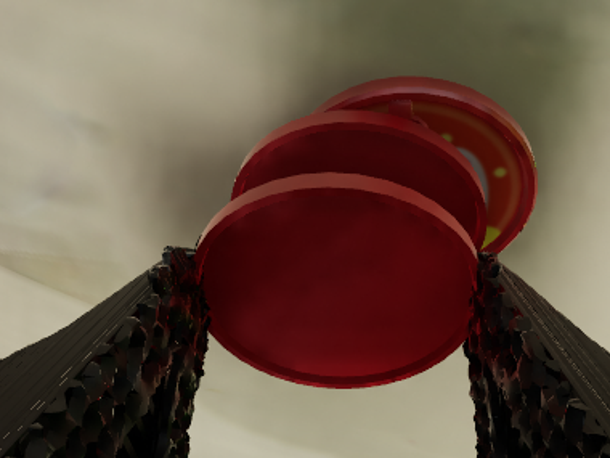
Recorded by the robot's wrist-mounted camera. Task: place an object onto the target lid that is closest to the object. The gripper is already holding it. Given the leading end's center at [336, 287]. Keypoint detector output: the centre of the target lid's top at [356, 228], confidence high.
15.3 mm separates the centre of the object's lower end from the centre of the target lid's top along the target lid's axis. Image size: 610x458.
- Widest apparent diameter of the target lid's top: 259 px
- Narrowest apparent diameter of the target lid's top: 184 px
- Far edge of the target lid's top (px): [345, 306]
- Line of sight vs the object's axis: 46°
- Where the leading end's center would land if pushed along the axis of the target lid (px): [345, 226]

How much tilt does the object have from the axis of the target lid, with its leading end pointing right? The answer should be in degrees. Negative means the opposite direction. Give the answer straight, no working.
-3

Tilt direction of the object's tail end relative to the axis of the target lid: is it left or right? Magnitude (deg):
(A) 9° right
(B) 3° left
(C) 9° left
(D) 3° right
D

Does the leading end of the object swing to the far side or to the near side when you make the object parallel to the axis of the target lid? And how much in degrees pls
5° to the near side

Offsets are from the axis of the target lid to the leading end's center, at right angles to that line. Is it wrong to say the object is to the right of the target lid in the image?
Yes

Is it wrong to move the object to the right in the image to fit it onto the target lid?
No
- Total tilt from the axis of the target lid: 6°
